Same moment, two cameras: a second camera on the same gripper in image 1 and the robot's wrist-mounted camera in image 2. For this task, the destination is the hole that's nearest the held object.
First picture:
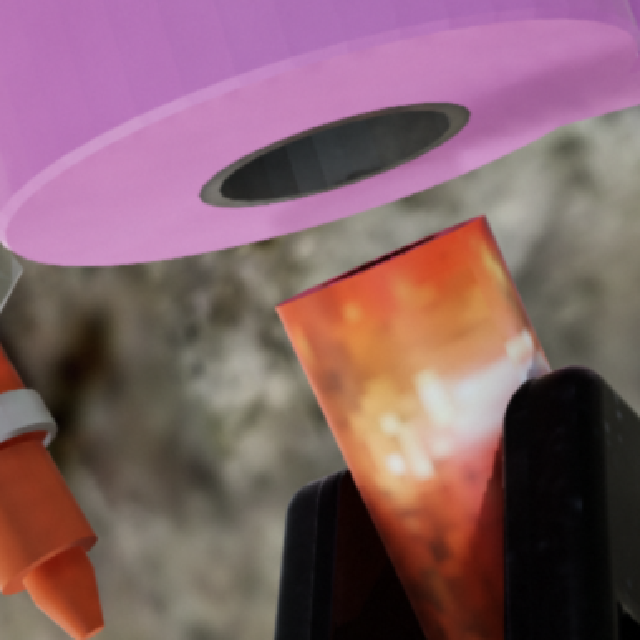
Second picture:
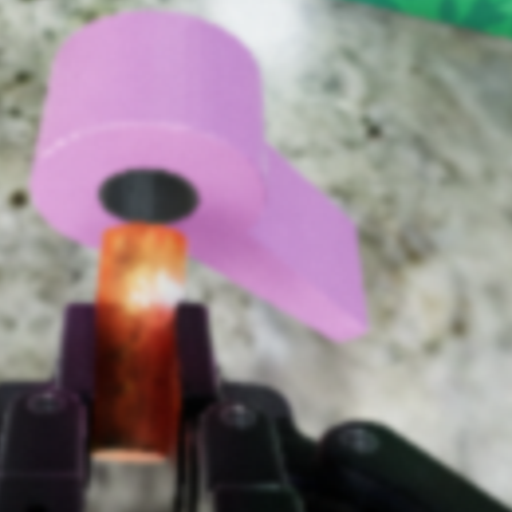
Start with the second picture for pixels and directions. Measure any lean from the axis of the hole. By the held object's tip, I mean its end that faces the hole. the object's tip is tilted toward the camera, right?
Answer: yes

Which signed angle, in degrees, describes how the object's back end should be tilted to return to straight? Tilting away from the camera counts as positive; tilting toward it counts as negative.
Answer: -12°

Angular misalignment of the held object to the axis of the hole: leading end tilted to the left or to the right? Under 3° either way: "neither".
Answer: neither

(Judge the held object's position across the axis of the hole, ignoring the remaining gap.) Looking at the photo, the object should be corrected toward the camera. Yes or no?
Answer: Yes

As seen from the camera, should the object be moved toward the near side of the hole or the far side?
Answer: near

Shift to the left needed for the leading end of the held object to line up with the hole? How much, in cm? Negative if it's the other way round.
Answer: -0.02
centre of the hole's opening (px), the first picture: (337, 157)
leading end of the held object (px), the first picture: (380, 260)
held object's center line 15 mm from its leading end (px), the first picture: (454, 424)
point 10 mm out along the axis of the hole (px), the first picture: (375, 272)
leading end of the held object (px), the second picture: (144, 239)
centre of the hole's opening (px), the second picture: (148, 197)
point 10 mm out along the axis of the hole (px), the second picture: (145, 238)
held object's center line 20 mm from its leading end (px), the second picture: (137, 338)
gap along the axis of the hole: 0.89 cm
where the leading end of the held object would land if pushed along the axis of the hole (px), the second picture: (147, 202)
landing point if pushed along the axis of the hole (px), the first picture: (348, 159)
